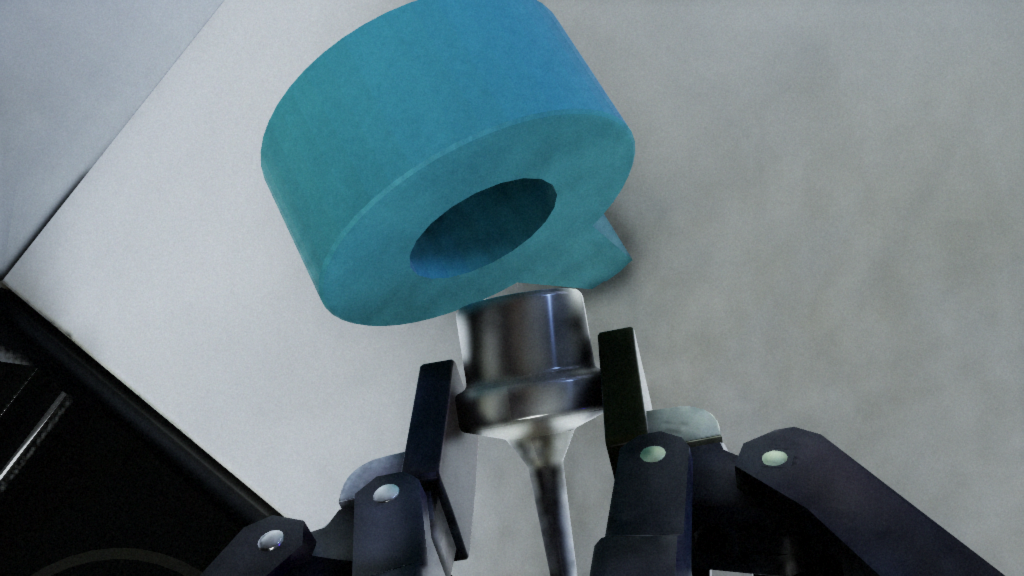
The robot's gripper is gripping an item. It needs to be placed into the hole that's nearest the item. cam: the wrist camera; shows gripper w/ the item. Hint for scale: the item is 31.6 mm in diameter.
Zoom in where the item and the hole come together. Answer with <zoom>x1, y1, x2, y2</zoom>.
<zoom>210, 26, 760, 576</zoom>
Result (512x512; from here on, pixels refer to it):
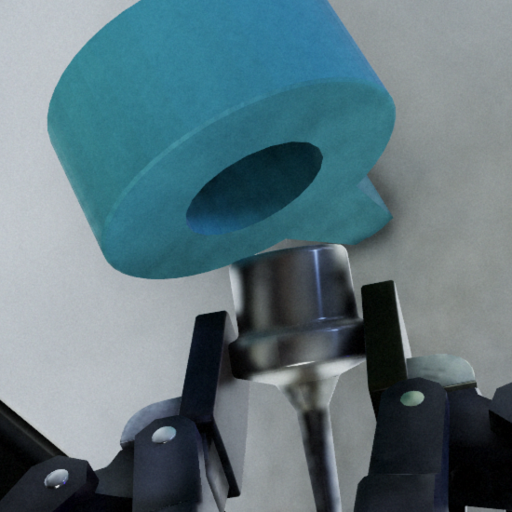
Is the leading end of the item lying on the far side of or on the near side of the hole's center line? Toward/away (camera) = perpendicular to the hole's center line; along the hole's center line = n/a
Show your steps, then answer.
Leading end at (287, 254), hole at (255, 190)
Gap along the axis ≈ 18.2 mm
Pushed straight in, it lands at (249, 188)
Its miss has a component of 4.9 px to the near side
Scale that way ≈ 1.86 px/mm
Offset = 4.9 / 1.86 = 2.6 mm
Final answer: Near side
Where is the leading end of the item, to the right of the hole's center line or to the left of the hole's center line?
Left
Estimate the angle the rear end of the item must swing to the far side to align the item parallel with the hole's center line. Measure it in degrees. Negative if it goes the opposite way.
-13
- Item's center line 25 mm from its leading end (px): (306, 369)
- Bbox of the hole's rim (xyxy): [186, 141, 322, 234]
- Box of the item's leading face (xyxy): [227, 242, 346, 266]
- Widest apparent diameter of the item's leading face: 120 px
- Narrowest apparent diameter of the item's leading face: 14 px
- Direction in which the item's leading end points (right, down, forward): [-0.16, -0.98, 0.13]
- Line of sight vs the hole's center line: 65°
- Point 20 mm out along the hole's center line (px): (296, 263)
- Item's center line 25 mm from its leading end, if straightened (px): (342, 353)
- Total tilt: 23°
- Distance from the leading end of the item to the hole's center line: 2.8 mm
